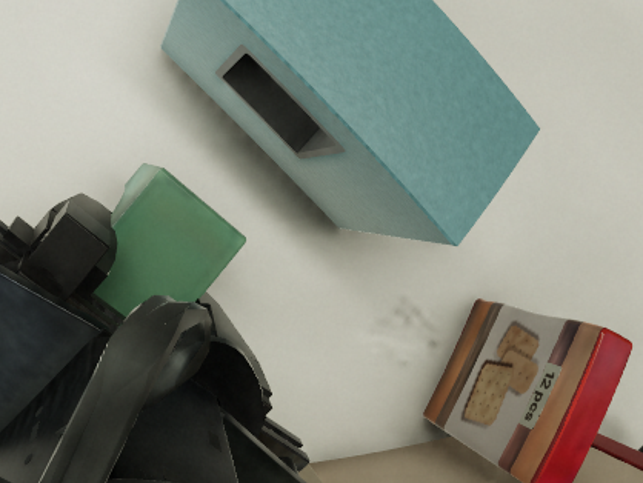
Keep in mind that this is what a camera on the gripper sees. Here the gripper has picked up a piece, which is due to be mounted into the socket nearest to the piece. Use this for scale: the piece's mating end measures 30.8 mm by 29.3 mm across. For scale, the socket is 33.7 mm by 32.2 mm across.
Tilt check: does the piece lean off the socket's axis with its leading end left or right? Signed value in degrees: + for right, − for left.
-5
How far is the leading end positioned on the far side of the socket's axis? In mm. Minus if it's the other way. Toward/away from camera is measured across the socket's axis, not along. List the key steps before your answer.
Leading end at (193, 197), socket at (274, 108)
Gap along the axis ≈ 32.5 mm
Pushed straight in, it lands at (274, 112)
Its miss has a component of 3.9 px away from the camera
Scale that way ≈ 1.02 px/mm
Offset = 3.9 / 1.02 = 3.8 mm
=> 3.8
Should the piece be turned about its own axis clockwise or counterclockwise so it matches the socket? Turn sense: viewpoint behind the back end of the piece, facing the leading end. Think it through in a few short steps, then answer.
Across its leading end, its midline runs from (151, 163) to (232, 231)
Matched to the socket, that would run from (151, 163) to (234, 231)
So it's rolled about 7° clockwise
=> Counterclockwise
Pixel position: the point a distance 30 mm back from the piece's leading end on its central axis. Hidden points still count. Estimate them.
(121, 284)
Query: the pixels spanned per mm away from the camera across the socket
1.0
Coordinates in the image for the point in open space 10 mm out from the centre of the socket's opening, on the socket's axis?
(250, 134)
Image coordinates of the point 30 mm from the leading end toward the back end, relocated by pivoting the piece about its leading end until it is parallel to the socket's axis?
(114, 277)
